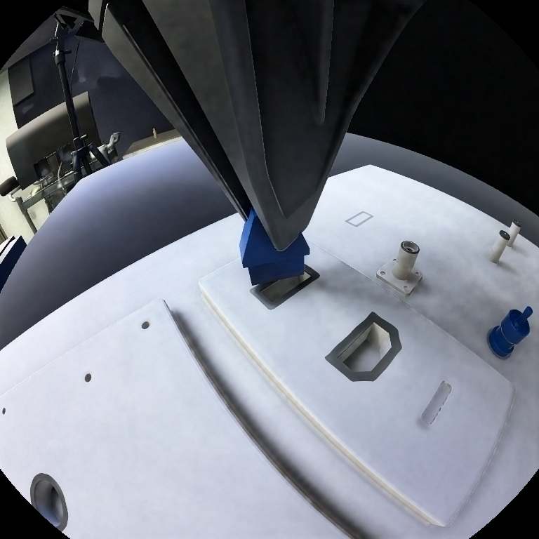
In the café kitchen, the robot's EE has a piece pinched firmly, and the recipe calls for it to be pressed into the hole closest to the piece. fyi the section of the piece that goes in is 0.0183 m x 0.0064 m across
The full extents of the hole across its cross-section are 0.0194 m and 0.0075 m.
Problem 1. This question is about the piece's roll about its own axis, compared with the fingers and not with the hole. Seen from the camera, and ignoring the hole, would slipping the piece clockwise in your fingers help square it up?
No
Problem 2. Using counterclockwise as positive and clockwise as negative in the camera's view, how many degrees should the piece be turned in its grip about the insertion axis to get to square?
+28°
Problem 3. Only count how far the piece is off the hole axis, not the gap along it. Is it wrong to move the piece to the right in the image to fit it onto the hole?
No
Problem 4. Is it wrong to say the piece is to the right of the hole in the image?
Yes
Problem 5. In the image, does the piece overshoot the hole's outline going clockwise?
Yes.
